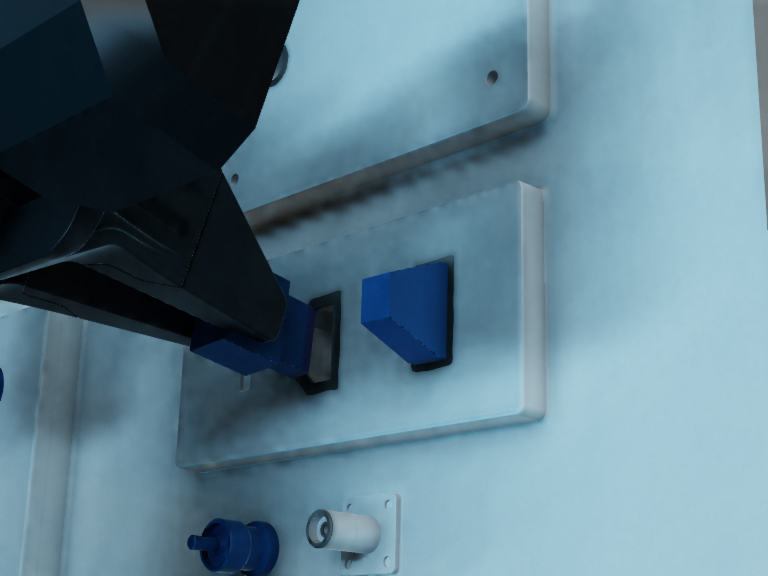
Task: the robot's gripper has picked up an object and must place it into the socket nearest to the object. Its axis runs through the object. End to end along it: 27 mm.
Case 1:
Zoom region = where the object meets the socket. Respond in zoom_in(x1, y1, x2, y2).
zoom_in(230, 290, 380, 440)
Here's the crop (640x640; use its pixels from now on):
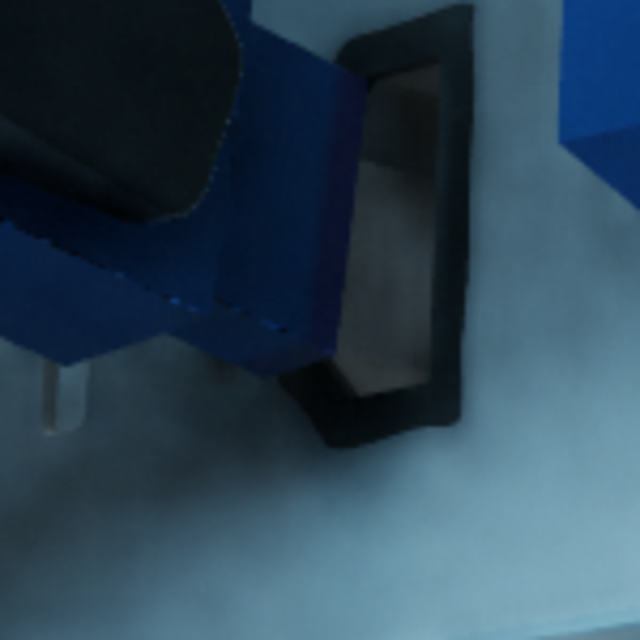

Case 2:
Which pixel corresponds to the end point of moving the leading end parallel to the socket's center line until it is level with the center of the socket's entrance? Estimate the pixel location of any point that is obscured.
(369, 249)

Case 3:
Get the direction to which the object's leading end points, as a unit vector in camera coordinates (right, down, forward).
[0.69, 0.38, 0.61]

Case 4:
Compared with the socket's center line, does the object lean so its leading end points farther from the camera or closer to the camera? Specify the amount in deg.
Closer, 3°

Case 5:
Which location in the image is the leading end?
(304, 233)

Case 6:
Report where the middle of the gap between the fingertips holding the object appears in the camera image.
(131, 146)

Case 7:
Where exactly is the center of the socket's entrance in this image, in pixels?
(374, 231)

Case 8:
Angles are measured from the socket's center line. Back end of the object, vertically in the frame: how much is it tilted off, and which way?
9°, up

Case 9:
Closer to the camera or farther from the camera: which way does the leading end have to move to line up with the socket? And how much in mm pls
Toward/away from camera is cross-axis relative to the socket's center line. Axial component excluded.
0.0 mm

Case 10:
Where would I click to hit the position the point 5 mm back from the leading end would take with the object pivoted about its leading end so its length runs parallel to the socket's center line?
(235, 215)

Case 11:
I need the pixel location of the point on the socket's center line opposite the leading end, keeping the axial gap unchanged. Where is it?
(309, 214)

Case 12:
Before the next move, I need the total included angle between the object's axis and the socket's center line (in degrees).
10°
